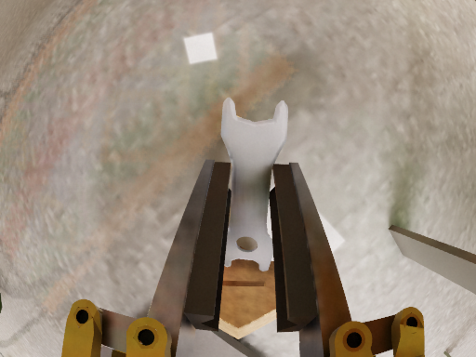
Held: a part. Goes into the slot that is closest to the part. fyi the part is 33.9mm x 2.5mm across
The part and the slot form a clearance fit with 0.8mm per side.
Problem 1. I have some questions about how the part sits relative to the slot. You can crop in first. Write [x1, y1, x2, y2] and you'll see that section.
[160, 40, 440, 320]
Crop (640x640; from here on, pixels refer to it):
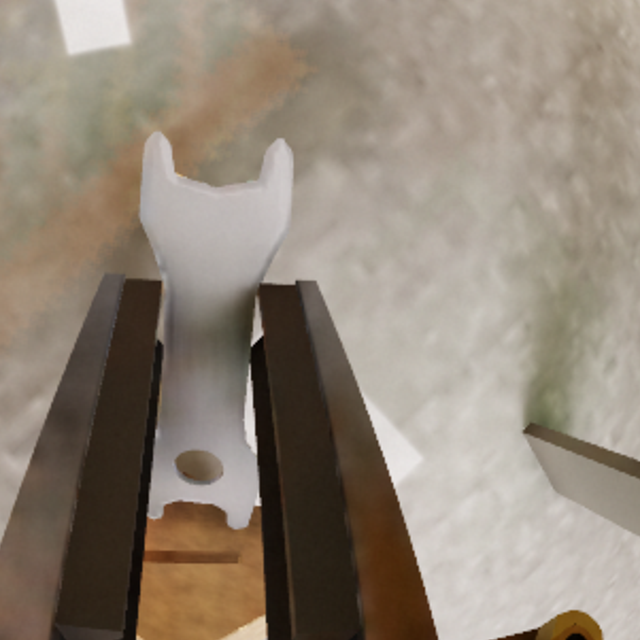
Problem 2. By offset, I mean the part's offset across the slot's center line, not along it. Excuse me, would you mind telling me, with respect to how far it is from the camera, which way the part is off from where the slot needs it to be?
Too far from the camera
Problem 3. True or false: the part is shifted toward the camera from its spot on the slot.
False
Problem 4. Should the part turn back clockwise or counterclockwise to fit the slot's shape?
counterclockwise
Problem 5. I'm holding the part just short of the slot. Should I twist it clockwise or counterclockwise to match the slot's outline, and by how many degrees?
Counterclockwise, 7.4 degrees.
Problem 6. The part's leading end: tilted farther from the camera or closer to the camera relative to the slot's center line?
Closer
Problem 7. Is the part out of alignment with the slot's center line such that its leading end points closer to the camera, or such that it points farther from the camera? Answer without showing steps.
Closer
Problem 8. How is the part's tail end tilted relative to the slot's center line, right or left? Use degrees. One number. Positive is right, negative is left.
0.8
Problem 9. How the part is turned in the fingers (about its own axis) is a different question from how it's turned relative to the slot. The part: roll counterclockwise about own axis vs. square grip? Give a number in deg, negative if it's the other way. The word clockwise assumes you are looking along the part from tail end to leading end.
-6.2
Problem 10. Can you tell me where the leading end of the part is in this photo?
(194, 523)
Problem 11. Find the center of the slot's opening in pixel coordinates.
(182, 557)
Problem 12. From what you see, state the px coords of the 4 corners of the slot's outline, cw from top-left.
(121, 548), (241, 551), (242, 563), (119, 560)
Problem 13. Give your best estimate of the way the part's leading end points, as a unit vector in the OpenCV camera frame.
[-0.03, 0.89, 0.46]
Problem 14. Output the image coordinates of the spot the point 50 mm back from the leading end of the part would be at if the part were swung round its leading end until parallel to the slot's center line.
(201, 407)
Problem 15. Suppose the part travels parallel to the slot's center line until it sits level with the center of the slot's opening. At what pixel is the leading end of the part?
(194, 527)
